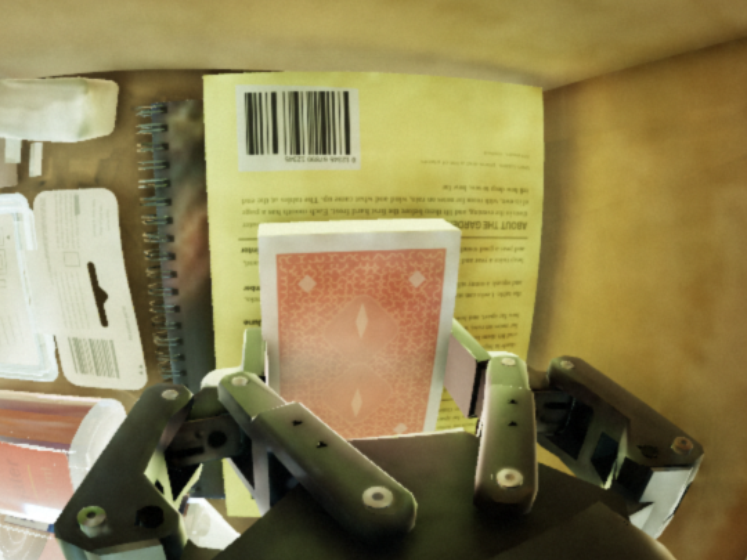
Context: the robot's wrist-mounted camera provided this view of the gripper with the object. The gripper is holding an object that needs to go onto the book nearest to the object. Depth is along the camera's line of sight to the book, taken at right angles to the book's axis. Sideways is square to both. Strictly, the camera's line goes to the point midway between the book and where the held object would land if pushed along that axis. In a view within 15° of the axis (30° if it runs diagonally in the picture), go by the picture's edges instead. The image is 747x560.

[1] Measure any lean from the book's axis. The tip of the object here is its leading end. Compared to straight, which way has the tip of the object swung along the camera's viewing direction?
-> Toward the camera
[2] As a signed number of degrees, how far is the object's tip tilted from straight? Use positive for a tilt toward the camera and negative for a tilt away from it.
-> +5°
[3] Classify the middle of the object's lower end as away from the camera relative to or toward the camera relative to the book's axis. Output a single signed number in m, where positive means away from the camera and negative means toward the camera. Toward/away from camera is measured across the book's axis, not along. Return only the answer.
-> -0.0080
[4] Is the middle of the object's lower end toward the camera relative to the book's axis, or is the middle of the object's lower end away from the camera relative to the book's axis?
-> Toward
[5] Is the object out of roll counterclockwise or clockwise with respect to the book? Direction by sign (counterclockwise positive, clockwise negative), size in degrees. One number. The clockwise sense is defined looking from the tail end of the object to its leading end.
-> 1
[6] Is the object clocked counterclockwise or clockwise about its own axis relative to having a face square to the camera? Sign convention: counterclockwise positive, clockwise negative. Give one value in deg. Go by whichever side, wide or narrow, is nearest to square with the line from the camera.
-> -20
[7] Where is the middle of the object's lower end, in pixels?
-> [350, 339]
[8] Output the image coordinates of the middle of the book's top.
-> [384, 330]
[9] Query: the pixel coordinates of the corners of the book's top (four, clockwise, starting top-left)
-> [198, 75], [543, 87], [492, 498], [226, 517]
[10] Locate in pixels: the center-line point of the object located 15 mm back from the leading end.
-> [357, 359]
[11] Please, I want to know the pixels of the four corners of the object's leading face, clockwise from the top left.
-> [258, 222], [442, 218], [417, 428], [267, 438]
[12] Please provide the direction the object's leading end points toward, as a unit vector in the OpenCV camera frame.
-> [0.02, -0.31, 0.95]
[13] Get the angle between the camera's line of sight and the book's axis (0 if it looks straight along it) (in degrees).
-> 25 deg
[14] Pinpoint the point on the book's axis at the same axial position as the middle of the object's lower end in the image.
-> [390, 339]
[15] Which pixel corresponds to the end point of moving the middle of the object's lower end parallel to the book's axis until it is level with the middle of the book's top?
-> [346, 329]
